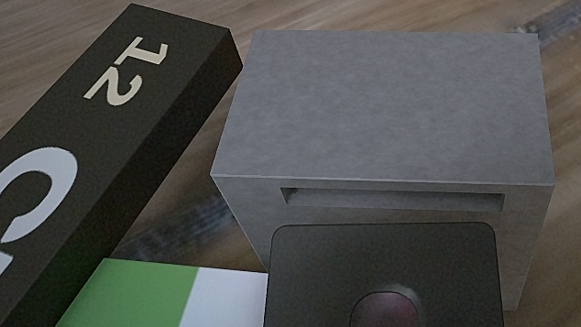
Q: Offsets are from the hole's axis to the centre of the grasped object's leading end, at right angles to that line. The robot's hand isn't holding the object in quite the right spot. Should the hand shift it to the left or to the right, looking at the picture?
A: It should shift it to the right.

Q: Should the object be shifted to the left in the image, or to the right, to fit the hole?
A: It should be shifted to the right.

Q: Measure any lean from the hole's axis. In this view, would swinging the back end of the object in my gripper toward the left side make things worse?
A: No

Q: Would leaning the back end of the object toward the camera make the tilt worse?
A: No

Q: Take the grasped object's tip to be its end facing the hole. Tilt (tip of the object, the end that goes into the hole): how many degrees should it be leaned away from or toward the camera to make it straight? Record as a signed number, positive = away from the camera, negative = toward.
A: 9°

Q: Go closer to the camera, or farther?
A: Closer.

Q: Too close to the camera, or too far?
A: Too far.
